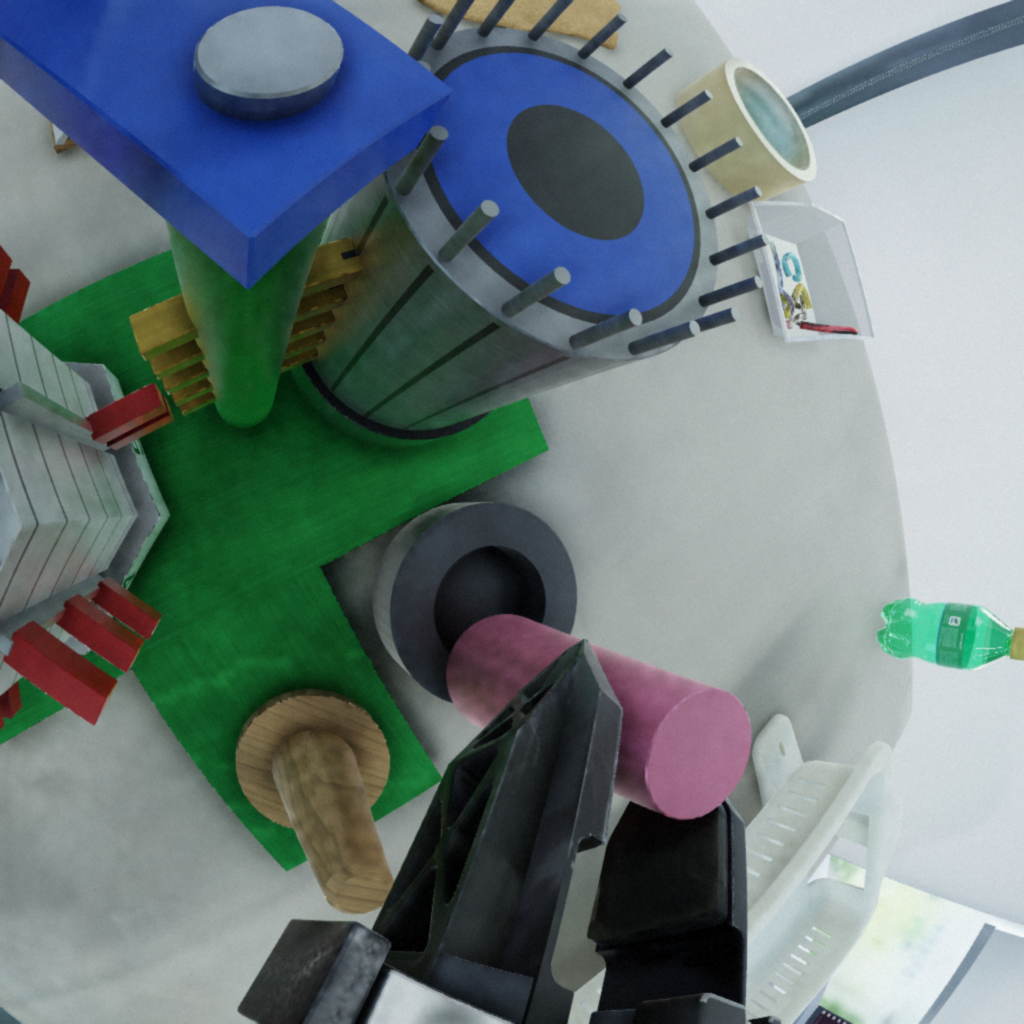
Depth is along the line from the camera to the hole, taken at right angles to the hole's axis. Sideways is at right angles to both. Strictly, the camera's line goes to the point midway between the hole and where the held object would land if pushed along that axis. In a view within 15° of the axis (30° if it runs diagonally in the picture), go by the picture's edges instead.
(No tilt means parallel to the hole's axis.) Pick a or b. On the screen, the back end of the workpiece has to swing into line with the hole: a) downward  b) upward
a
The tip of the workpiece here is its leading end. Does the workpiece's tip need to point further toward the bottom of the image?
No
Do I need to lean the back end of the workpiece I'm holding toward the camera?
No.
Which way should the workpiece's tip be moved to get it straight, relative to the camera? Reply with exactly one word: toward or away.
toward
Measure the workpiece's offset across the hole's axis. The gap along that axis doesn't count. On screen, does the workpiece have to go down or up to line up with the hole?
Up
